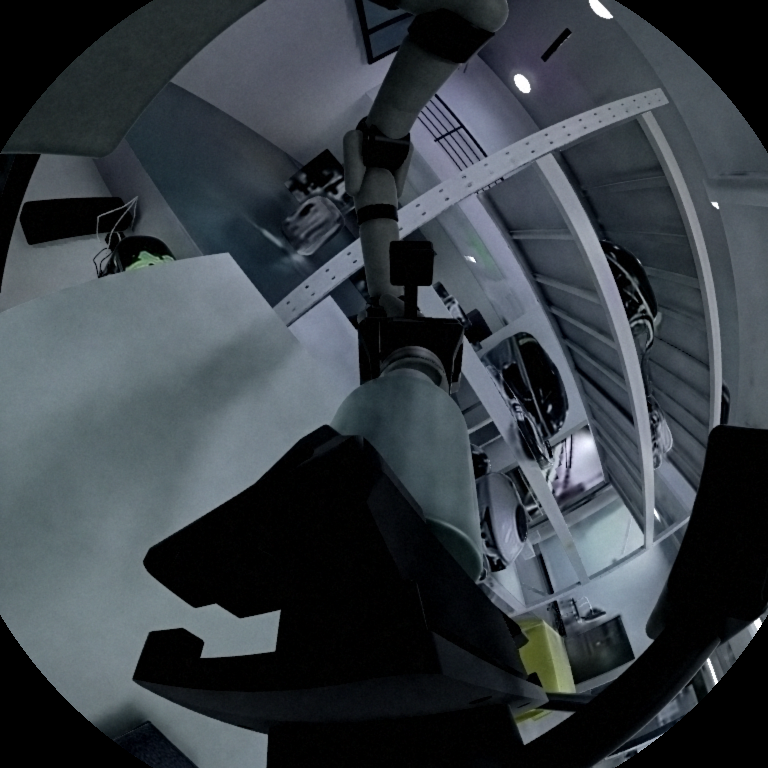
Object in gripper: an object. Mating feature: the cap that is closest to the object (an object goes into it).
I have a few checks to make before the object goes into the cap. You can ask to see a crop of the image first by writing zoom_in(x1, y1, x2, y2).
zoom_in(300, 330, 470, 500)
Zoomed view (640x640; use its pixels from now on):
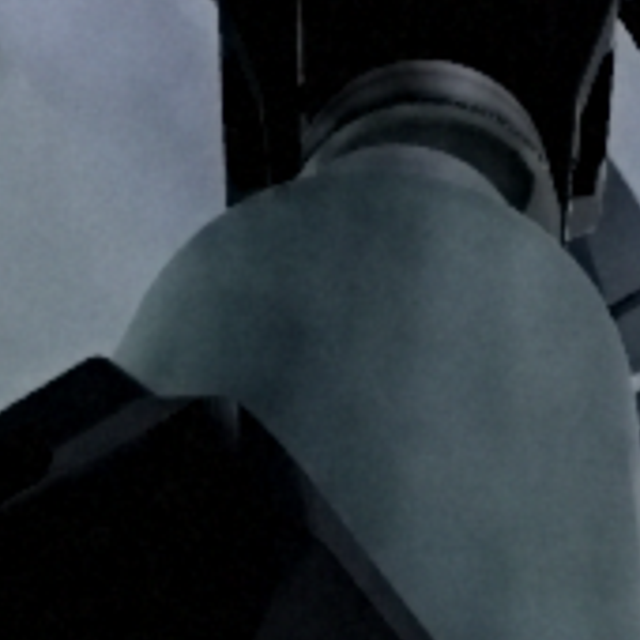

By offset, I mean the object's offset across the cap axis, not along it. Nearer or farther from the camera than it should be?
nearer

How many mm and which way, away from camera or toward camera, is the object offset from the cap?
2 mm toward the camera.

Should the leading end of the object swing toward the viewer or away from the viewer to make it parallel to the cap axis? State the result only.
away

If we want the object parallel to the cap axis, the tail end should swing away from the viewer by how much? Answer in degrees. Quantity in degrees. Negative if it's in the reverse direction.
-2

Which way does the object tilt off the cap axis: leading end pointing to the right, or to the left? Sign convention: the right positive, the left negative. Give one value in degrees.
4

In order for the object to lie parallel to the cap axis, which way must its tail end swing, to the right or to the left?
right
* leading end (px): [400, 255]
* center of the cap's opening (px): [424, 234]
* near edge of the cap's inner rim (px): [423, 113]
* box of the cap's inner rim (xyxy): [297, 114, 548, 342]
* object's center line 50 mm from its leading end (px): [371, 429]
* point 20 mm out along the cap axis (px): [425, 284]
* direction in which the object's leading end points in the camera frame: [0.14, -0.44, 0.89]
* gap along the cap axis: 0.014 m
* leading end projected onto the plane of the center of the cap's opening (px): [400, 222]
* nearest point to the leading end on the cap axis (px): [424, 268]
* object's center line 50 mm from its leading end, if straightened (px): [396, 419]
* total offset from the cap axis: 0.005 m
